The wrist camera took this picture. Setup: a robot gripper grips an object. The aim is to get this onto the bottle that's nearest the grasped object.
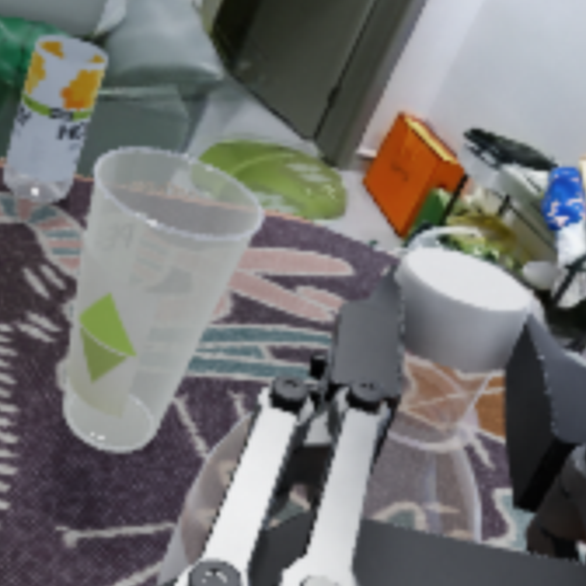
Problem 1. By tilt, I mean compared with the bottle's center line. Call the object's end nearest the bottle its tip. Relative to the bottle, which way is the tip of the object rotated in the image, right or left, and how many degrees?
Right, 7 degrees
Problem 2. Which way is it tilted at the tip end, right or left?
right
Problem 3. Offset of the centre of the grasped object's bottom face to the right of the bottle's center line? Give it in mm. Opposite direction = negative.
0.1
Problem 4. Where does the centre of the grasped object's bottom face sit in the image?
(446, 334)
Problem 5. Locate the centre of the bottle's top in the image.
(413, 392)
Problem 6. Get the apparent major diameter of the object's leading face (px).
135
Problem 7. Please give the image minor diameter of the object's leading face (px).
56
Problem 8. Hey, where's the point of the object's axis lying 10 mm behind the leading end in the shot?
(460, 298)
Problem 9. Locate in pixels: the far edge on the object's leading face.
(459, 311)
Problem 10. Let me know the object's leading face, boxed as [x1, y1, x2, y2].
[381, 300, 509, 372]
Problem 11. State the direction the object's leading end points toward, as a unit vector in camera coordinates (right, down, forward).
[-0.32, 0.86, 0.38]
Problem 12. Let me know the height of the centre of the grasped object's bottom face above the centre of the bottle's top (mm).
16.5
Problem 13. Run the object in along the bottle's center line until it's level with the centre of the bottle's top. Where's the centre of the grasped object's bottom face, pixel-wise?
(417, 386)
